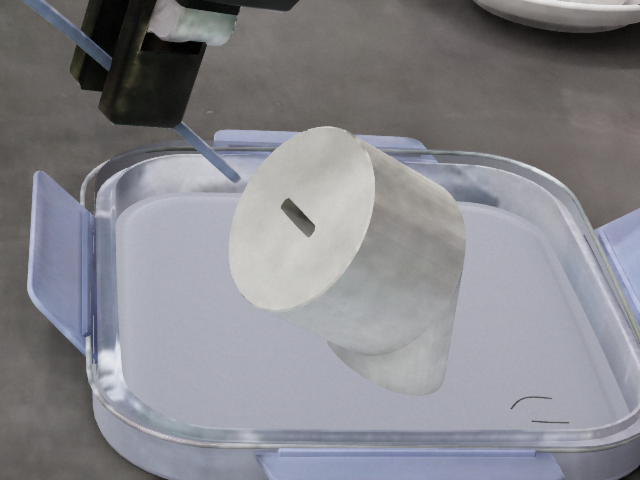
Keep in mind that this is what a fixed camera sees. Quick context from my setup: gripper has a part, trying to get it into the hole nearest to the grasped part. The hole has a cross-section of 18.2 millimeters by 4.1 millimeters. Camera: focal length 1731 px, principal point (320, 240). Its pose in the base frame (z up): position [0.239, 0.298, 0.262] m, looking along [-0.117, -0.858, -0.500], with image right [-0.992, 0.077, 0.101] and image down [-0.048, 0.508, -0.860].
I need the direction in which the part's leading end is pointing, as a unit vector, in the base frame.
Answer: [-0.63, -0.35, -0.69]
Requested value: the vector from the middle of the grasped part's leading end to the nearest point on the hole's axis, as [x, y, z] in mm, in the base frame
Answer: [0.8, 0.9, -1.7]
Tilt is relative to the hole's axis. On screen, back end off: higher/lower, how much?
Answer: Higher, 8.9°
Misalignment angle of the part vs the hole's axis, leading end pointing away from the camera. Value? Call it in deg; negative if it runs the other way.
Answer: 5.7
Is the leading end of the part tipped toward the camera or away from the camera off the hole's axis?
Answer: Away
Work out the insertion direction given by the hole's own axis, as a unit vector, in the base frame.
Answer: [-0.76, -0.34, -0.56]
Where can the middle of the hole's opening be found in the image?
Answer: (297, 217)
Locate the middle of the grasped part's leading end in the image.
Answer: (232, 174)
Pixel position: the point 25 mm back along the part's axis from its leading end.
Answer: (179, 129)
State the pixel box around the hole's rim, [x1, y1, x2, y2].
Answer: [279, 196, 317, 239]
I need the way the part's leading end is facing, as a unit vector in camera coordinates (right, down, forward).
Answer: [0.53, 0.45, 0.72]
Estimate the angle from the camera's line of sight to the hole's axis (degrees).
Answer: 49.8
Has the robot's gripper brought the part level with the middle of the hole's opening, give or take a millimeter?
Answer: No
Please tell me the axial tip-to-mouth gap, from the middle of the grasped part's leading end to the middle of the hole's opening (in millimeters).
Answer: 27.5
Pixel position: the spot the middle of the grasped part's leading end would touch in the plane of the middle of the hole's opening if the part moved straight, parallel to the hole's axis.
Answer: (301, 210)
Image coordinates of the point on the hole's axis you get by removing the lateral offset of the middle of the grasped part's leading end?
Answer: (229, 181)
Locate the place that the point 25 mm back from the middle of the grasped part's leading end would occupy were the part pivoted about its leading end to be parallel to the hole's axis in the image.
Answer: (166, 139)
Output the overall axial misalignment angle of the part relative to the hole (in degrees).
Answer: 10.6
